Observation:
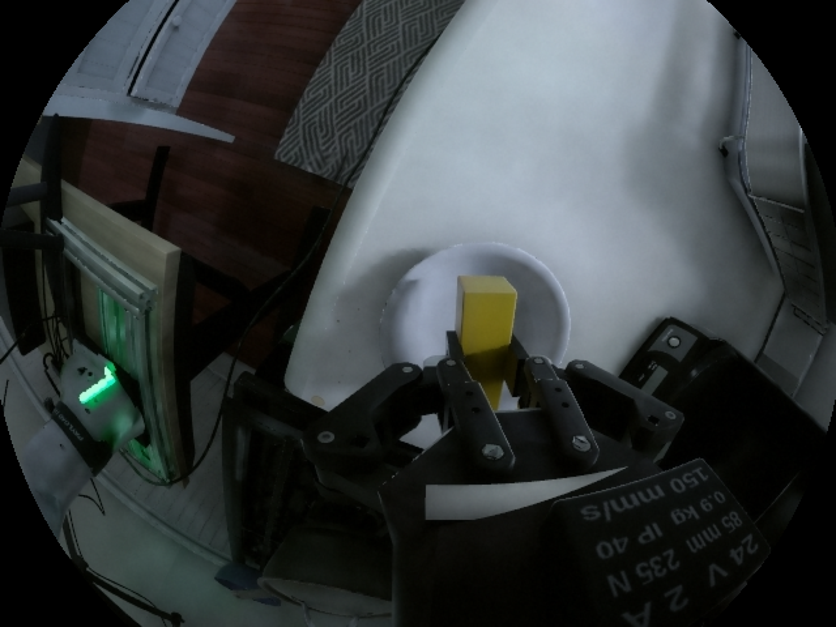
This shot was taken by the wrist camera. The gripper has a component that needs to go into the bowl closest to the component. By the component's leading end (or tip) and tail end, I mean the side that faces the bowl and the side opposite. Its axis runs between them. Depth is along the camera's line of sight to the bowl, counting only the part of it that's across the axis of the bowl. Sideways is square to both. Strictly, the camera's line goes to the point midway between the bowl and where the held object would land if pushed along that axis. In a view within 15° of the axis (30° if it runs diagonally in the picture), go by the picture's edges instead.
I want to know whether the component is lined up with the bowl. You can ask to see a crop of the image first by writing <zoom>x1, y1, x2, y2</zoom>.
<zoom>320, 120, 640, 440</zoom>
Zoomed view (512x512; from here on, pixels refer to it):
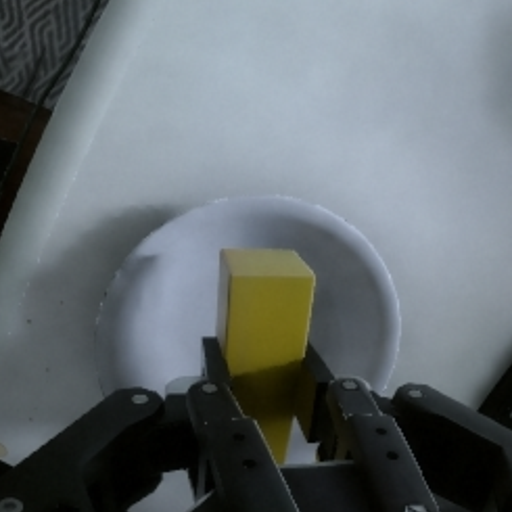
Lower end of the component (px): (248, 352)
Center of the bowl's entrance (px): (255, 356)
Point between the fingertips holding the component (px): (252, 361)
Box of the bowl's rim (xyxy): [106, 206, 391, 471]
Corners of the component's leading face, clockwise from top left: (219, 247), (294, 249), (270, 435), (208, 437)
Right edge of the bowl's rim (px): (390, 302)
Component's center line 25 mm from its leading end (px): (261, 388)
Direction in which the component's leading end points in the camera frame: [0.01, -0.40, 0.92]
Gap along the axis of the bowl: 19.5 mm
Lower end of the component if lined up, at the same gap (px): (264, 378)
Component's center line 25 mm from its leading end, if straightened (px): (260, 385)
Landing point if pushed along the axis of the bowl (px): (241, 331)
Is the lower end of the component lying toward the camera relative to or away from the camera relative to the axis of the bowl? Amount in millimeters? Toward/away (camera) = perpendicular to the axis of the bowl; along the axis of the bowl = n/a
Toward, 13.4 mm
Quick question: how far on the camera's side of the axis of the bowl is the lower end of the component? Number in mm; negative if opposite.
+13.4
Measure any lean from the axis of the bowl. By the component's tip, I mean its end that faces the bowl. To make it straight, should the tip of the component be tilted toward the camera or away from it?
The tip should be tilted 3° away from the camera.
